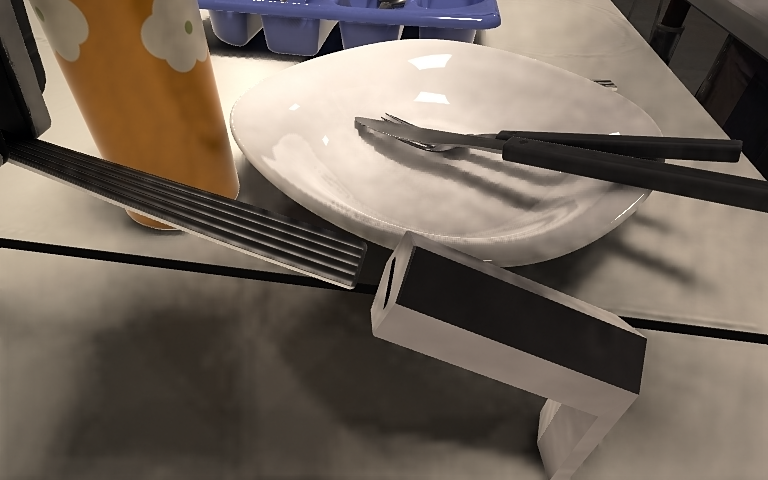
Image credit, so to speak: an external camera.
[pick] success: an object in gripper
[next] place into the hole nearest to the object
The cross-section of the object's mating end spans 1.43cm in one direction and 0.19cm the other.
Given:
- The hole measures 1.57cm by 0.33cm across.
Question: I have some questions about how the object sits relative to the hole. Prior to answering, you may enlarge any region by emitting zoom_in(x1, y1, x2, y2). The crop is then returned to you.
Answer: zoom_in(130, 70, 480, 420)
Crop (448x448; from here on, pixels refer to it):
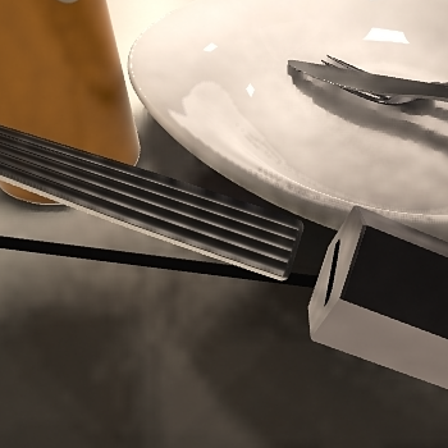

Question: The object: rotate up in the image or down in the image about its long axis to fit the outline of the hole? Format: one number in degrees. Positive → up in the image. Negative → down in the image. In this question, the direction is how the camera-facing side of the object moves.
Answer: 1.5

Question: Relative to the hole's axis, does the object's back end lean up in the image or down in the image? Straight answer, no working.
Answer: Down

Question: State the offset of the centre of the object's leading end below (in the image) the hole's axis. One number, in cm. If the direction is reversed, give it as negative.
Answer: -0.09

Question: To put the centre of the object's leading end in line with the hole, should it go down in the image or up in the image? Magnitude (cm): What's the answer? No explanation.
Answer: Down, 0.09 cm

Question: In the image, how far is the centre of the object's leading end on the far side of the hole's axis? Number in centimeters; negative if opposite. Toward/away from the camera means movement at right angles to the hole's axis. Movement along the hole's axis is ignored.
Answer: -0.13

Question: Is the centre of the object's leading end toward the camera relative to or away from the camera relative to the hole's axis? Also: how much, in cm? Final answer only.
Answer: Toward, 0.13 cm

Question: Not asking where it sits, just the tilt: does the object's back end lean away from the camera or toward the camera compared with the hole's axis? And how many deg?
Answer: Away, 6.0°

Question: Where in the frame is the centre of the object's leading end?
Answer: (297, 250)

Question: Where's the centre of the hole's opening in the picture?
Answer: (333, 269)

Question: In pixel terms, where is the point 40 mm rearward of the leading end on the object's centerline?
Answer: (80, 178)

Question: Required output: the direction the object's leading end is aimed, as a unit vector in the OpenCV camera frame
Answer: [0.95, 0.32, 0.06]

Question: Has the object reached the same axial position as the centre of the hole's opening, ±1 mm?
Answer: No

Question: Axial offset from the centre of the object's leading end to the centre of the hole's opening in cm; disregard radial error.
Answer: 0.77 cm

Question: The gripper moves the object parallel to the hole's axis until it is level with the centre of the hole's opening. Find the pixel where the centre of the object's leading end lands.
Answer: (336, 265)

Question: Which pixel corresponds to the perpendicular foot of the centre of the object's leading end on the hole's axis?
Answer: (294, 254)
